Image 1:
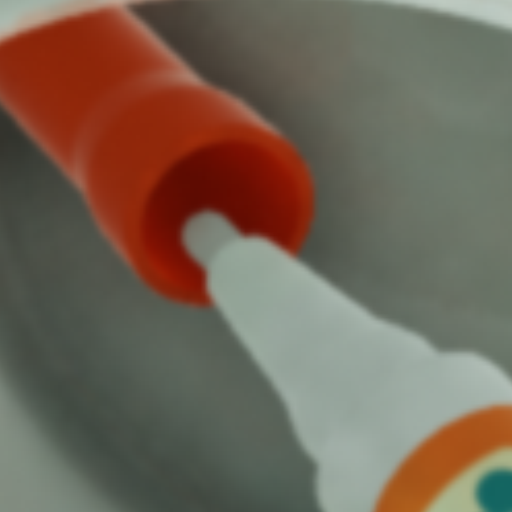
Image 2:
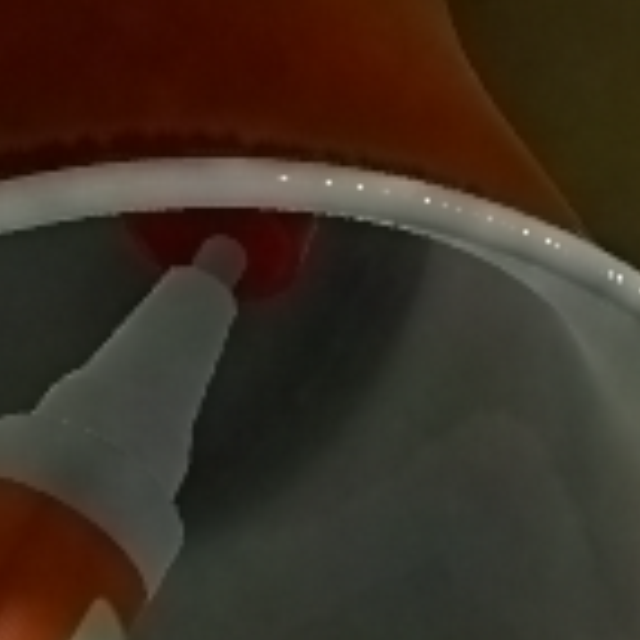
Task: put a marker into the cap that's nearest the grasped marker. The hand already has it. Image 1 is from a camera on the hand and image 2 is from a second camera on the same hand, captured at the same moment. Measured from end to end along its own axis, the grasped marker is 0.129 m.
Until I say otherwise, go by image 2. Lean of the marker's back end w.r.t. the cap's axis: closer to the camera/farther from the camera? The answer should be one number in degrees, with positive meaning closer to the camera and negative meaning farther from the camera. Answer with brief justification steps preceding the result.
If it were straight, the marker would be seen about 55° from end-on
It's seen about 57° from end-on
Its back end leans 57 - 55 = 2° farther from the camera, so its leading end points closer to the camera
Answer: -2
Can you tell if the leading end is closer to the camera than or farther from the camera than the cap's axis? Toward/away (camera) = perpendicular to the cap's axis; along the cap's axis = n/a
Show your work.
Image 2: leading end at (230, 246), cap at (208, 237)
Image 1: leading end at (198, 226), cap at (223, 218)
Let g be the gap along the axis, d the offset away from image 2's camera, and s the offset to the right in image 2
s ≈ 1.8 mm
In image 2 it looks -0.1 mm out along the axis: 0.82 g + 0.57 d = -0.1
In image 1 it looks -1.7 mm across the axis (right is positive): 0.94 d + 0.33 s = -1.7
Solving: g = 1.6 mm, d = -2.4 mm
Answer: closer
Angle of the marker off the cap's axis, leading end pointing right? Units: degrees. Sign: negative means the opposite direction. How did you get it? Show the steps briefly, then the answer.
Leading end at (230, 246)
30 mm back along its center line: (47, 546)
If it were straight, that would be at (73, 555)
The difference has a component of 27.3 px left
At about 14.0 px/mm, that's 27.3 / 14.0 = 2.0 mm
Its back end leans asin(2.0 / 30) = 4° that way, so its leading end points right
Answer: 4
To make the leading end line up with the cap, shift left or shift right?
left
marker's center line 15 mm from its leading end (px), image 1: (329, 358)
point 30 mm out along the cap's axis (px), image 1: (470, 468)
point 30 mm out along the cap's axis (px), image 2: (52, 540)
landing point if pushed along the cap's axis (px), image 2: (237, 231)
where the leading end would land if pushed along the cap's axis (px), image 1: (186, 213)
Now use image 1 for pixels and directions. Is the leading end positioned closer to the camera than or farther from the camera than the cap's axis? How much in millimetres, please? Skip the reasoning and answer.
2.5 mm closer
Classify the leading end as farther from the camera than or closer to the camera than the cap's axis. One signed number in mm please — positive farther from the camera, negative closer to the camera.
-2.5
